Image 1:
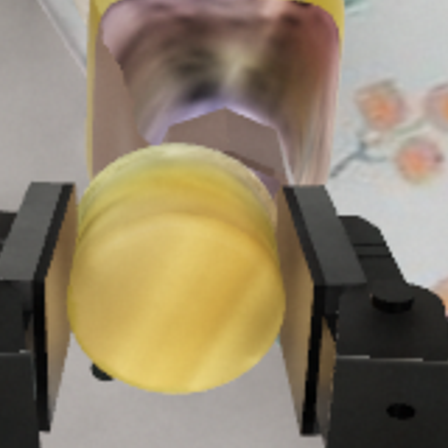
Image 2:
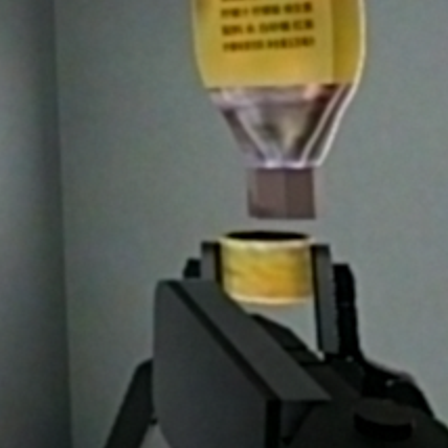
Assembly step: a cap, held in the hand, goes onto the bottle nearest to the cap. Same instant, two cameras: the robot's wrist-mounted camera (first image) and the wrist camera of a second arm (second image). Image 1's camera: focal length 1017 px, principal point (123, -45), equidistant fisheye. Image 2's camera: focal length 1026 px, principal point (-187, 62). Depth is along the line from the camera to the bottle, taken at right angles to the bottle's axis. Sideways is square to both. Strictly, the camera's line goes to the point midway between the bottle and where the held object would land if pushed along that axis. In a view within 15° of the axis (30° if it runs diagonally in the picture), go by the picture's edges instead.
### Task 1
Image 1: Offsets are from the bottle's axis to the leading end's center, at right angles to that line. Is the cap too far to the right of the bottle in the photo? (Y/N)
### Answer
N
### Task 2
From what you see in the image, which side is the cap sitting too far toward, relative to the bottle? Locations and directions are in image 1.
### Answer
The left
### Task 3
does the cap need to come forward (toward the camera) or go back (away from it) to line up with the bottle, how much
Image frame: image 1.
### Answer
back, 2.1 mm
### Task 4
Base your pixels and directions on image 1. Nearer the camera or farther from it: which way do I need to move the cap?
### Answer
Farther from it.
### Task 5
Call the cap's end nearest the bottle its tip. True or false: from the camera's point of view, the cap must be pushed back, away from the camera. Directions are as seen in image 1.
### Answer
True
